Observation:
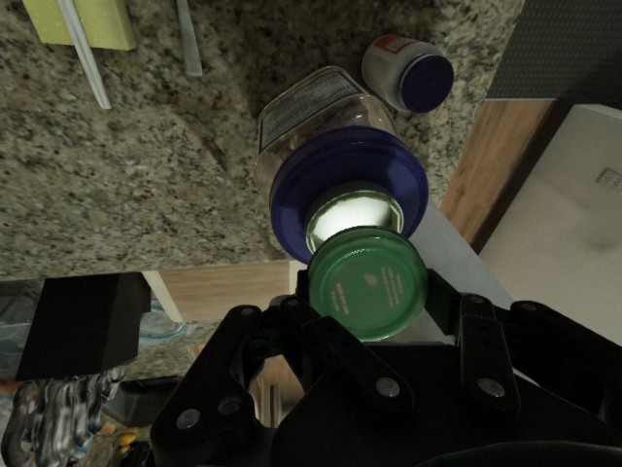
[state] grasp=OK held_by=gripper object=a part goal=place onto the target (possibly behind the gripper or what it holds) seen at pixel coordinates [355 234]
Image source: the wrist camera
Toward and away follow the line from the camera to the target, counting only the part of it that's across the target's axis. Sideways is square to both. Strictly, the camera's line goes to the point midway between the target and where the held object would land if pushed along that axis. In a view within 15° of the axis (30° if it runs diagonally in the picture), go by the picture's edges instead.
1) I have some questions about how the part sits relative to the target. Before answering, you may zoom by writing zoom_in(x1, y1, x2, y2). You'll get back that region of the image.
zoom_in(260, 140, 510, 390)
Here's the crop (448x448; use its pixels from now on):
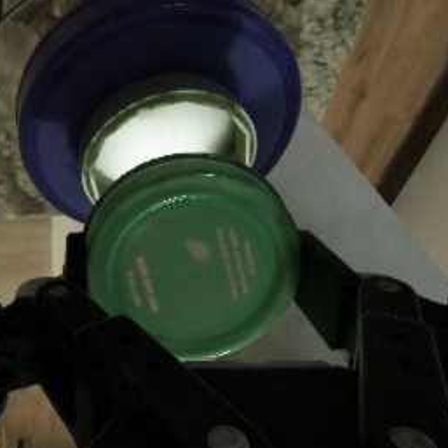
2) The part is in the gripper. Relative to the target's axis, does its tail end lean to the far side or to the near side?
Near side
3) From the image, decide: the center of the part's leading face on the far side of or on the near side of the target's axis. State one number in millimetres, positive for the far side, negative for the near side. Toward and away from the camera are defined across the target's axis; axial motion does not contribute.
9
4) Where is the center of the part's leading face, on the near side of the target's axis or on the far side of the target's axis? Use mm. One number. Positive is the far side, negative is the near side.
9
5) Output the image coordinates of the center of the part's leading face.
(185, 251)
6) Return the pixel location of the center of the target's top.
(170, 169)
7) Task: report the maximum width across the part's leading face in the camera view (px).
213
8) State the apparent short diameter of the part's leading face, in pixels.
184
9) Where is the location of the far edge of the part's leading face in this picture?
(215, 331)
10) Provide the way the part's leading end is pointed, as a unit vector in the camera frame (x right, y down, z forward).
[0.00, -0.33, 0.94]
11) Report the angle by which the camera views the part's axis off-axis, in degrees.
32
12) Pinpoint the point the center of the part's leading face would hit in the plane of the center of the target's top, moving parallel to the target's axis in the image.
(163, 189)
